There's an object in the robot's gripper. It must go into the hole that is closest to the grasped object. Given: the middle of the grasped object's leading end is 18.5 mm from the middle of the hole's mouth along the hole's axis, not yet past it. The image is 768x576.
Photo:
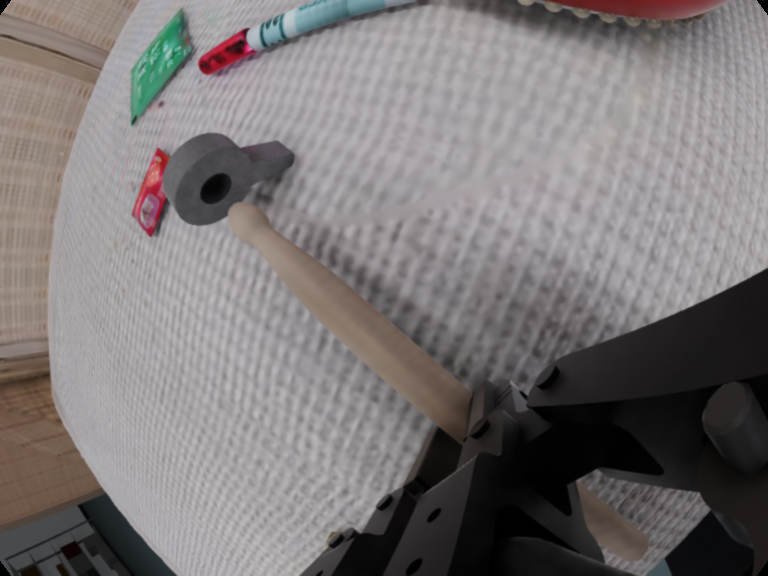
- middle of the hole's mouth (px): (216, 188)
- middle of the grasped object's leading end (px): (233, 208)
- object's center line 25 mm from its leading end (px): (274, 247)
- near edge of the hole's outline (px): (207, 179)
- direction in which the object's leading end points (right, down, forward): [-0.75, -0.65, 0.12]
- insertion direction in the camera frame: [-0.71, -0.67, 0.21]
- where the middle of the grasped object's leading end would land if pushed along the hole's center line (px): (212, 184)
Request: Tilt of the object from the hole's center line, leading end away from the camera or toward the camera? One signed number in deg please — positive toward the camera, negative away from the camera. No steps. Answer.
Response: 5
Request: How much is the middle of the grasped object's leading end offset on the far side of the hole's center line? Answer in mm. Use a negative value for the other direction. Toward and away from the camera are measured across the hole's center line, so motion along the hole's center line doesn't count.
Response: -3.6
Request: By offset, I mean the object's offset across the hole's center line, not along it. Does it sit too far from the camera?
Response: No.
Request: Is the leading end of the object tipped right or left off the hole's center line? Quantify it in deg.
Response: left, 3 deg
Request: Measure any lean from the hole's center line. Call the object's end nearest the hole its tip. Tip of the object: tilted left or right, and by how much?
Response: Left by 3°
